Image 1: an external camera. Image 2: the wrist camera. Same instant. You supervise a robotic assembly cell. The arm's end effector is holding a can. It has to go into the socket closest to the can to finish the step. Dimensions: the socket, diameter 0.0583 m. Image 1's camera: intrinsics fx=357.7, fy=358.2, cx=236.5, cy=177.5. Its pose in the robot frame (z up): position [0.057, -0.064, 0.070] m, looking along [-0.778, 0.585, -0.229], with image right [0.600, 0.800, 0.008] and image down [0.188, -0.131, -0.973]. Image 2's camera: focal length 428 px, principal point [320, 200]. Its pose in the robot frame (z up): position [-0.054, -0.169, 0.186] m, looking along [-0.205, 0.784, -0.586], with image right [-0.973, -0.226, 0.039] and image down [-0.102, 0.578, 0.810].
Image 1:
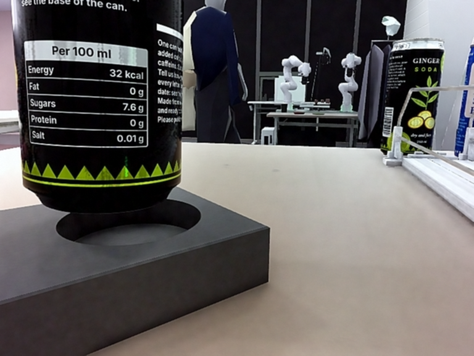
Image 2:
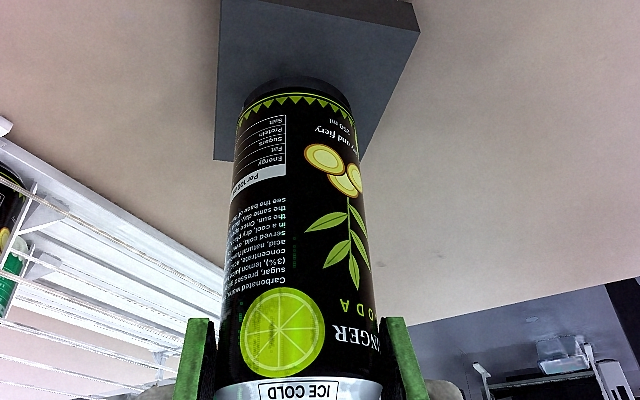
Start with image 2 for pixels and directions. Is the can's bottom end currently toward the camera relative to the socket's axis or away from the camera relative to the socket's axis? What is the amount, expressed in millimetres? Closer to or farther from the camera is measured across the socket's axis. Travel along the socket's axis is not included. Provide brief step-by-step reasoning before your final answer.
Image 2: leading end at [296, 120], socket at [297, 120]
Image 1: leading end at [107, 198], socket at [132, 217]
Let g be the gap along the axis, d the offset away from image 2's camera, and s the offset to the right in image 2
s ≈ -0.4 mm
In image 2 it looks -0.1 mm out along the axis: 0.69 g + 0.72 d = -0.1
In image 1 it looks -8.8 mm across the axis (right is positive): 0.86 d - 0.51 s = -8.8
Solving: g = 10.8 mm, d = -10.5 mm
Answer: 10.5 mm toward
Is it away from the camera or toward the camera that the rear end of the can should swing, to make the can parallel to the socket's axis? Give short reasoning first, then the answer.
If it were straight, the can would be seen about 44° from end-on
It's seen about 47° from end-on
Its rear end leans 47 - 44 = 3° away from the camera, so its leading end points toward the camera
Answer: Toward
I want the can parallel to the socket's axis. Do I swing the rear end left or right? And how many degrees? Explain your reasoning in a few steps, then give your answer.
Leading end at [296, 120]
50 mm back along its center line: [297, 206]
If it were straight, that would be at [297, 202]
The difference has a component of 0.5 px right
At about 2.33 px/mm, that's 0.5 / 2.33 = 0.2 mm
Its rear end leans asin(0.2 / 50) = 0° that way
Answer: 0°
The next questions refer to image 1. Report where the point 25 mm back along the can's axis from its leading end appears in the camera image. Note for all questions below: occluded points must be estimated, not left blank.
[106, 134]
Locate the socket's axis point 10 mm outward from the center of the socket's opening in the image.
[130, 194]
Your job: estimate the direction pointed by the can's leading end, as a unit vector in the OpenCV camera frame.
[-0.04, 0.98, 0.18]
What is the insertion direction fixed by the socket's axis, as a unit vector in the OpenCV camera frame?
[-0.01, 0.97, 0.23]
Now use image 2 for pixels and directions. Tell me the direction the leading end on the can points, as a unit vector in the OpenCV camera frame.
[-0.04, -0.84, 0.54]
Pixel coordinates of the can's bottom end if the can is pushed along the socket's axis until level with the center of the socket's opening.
[296, 105]
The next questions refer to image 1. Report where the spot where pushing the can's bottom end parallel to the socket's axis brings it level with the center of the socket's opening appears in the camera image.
[109, 223]
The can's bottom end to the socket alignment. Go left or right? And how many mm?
9.0 mm right
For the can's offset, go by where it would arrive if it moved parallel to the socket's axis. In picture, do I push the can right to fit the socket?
Yes
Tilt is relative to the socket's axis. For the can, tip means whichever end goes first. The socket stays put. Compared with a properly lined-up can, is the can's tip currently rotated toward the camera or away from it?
The tip is rotated 2° toward the camera.
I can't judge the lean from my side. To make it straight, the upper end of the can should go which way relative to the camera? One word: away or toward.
toward
